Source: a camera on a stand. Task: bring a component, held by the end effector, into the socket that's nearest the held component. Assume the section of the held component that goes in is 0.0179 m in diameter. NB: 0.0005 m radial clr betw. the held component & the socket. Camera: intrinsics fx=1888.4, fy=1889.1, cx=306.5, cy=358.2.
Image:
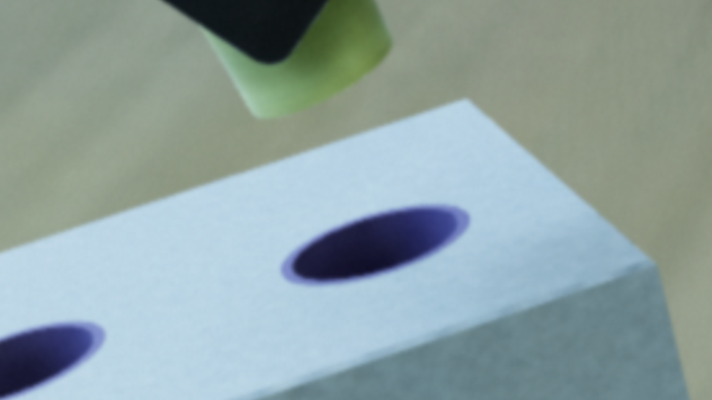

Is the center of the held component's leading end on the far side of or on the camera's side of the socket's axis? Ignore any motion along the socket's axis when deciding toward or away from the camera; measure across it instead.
camera's side
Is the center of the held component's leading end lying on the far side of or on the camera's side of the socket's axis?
camera's side
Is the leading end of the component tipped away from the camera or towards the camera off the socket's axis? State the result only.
away
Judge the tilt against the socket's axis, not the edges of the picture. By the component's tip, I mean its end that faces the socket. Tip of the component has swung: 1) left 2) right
2
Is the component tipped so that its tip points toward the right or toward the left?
Its tip points toward the right.
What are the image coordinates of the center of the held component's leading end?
(322, 76)
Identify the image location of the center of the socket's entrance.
(374, 243)
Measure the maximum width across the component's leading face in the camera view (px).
161 px
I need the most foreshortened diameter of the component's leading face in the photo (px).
45 px
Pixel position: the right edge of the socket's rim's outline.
(457, 218)
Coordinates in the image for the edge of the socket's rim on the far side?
(367, 218)
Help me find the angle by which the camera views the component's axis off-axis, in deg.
74°
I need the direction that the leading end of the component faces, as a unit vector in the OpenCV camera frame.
[0.45, 0.80, 0.40]
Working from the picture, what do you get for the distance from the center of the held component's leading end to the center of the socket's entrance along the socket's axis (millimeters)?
22 mm
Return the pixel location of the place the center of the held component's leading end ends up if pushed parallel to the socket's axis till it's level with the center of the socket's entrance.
(382, 277)
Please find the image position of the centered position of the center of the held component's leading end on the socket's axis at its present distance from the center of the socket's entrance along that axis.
(317, 51)
